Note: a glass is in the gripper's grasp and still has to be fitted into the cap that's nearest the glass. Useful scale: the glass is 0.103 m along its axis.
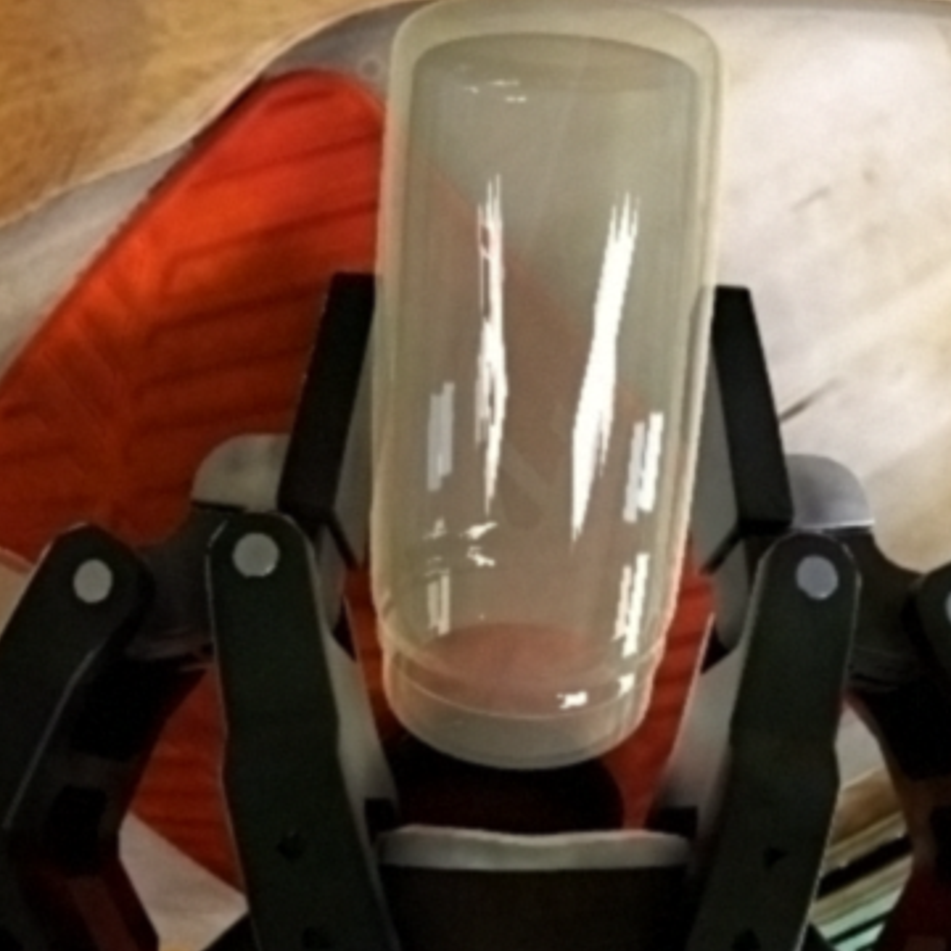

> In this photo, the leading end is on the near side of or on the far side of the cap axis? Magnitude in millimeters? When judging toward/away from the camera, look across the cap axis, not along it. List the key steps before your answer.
Leading end at (517, 682), cap at (494, 793)
Gap along the axis ≈ 30.1 mm
Pushed straight in, it lands at (494, 795)
Its miss has a component of 1.7 px to the near side
Scale that way ≈ 3.58 px/mm
Offset = 1.7 / 3.58 = 0.5 mm
Final answer: 0.5 mm to the near side

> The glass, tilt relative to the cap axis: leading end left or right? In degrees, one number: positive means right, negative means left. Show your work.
Leading end at (517, 682)
50 mm back along its center line: (537, 403)
If it were straight, that would be at (568, 409)
The difference has a component of 31.7 px left
At about 6.9 px/mm, that's 31.7 / 6.9 = 4.6 mm
Its back end leans asin(4.6 / 50) = 5° that way, so its leading end points right
Final answer: 5

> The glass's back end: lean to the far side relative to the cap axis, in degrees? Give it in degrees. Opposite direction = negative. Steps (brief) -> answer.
If it were straight, the glass would be seen about 52° from end-on
It's seen about 53° from end-on
Its back end leans 53 - 52 = 1° to the far side, so its leading end points to the near side
Final answer: 1
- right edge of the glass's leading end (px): (648, 692)
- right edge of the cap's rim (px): (619, 812)
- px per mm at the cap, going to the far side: 3.6
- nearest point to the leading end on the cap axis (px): (517, 680)
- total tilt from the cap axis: 5°
